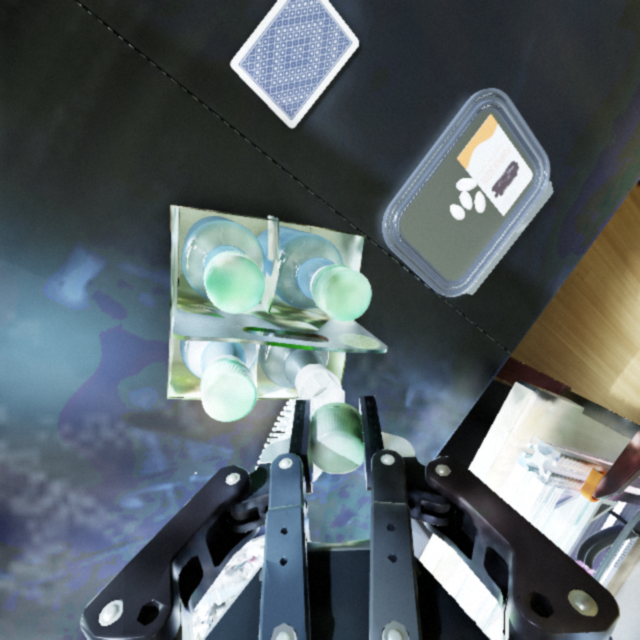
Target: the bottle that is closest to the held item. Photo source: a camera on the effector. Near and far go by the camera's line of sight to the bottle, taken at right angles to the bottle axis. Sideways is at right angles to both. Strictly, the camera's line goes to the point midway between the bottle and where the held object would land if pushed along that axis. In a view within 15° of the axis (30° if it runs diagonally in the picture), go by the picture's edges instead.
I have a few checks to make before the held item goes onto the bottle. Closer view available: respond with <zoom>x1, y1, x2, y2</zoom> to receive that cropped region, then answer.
<zoom>270, 360, 400, 490</zoom>
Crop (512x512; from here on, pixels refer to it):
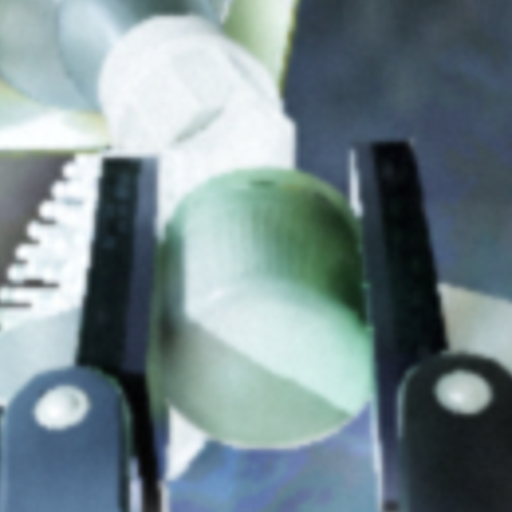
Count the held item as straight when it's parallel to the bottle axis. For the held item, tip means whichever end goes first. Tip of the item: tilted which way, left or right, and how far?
21° to the right
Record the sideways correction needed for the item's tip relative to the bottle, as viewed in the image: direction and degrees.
Left, 21°
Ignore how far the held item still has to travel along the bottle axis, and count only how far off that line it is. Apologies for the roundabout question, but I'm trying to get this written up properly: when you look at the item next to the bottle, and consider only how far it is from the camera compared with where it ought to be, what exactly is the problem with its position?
It's too far from the camera
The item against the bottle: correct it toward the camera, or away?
toward the camera
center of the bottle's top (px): x=224, y=163
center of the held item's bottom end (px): x=263, y=247
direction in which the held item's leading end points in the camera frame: [0.03, -0.44, 0.90]
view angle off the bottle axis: 35 degrees
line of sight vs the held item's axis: 41 degrees
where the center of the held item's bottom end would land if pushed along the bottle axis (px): x=221, y=181
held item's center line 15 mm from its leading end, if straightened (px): x=310, y=318
